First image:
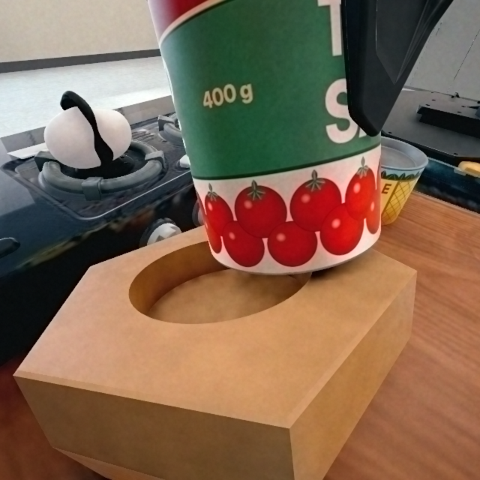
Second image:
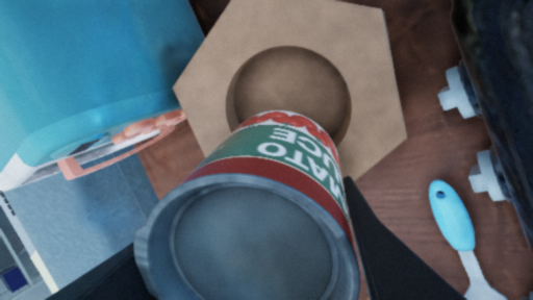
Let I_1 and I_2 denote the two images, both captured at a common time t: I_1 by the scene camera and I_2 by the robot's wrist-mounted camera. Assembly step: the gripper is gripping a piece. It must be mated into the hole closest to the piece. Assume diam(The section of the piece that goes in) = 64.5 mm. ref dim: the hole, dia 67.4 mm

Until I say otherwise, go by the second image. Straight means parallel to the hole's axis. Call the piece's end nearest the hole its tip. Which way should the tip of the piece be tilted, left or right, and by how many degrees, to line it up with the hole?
Left, 2 degrees

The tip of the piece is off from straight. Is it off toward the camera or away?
away

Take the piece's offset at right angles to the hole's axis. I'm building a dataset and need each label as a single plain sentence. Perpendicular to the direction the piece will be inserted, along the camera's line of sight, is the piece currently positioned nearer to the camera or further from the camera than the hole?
It is positioned further from the camera.
